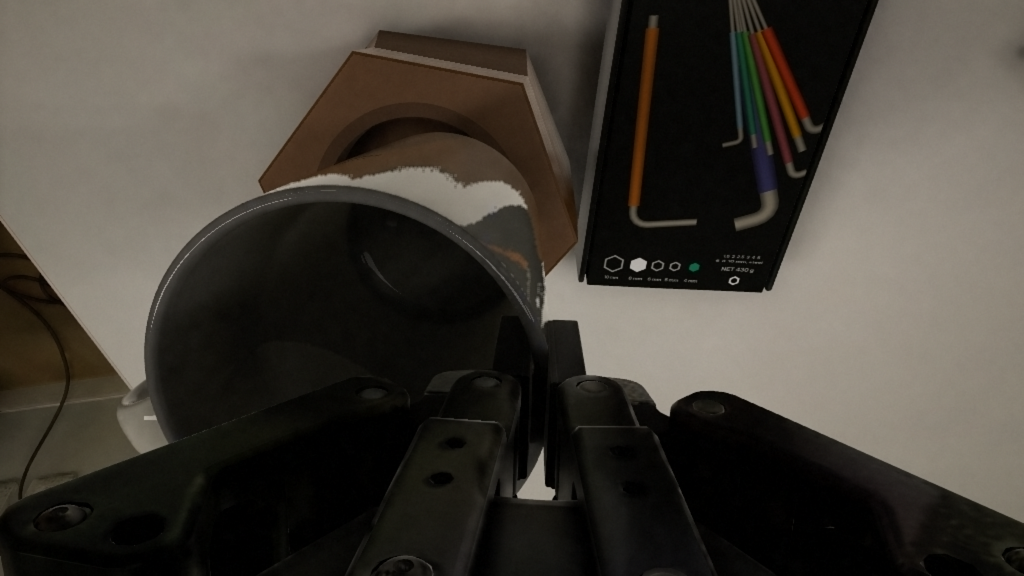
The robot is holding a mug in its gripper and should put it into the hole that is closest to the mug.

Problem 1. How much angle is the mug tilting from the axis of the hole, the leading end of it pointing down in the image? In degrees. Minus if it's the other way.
0.3
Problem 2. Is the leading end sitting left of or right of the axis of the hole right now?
right
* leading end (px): (442, 230)
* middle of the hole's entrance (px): (417, 211)
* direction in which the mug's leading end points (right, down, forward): [0.07, -0.33, 0.94]
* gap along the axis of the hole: 27 mm
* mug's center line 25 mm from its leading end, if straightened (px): (430, 250)
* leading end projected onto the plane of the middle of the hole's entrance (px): (453, 212)
